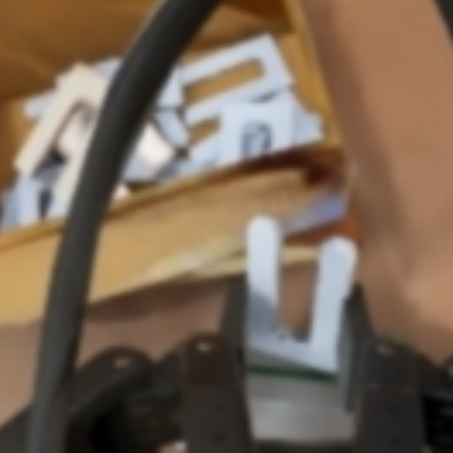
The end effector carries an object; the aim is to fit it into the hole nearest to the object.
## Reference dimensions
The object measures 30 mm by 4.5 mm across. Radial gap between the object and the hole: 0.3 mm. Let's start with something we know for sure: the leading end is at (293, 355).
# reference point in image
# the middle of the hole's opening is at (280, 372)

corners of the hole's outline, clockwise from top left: (236, 363), (326, 372), (325, 381), (233, 371)
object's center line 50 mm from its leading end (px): (301, 231)
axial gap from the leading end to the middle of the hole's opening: 10.1 mm
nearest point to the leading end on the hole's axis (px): (281, 346)
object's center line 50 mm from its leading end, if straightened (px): (302, 204)
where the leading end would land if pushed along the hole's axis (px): (291, 382)
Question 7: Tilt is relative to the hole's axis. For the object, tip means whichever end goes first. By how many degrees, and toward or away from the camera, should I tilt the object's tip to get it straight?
19 degrees, toward the camera.
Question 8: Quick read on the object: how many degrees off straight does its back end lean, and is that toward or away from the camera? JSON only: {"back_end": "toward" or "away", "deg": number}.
{"back_end": "toward", "deg": 19}
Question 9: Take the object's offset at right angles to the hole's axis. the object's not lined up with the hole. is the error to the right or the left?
to the right
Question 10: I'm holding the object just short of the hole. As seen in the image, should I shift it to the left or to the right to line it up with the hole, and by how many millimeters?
To the left, 3.9 mm
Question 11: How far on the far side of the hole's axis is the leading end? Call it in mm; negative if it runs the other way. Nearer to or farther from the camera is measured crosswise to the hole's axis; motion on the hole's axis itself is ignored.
-5.8
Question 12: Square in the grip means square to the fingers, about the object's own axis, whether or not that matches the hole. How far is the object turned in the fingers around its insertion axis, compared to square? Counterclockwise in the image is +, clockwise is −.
-21°
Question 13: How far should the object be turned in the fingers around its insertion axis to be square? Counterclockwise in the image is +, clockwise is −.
21°
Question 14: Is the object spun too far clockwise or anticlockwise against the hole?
clockwise
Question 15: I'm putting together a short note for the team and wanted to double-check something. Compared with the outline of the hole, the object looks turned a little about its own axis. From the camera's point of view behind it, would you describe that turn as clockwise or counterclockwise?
Clockwise
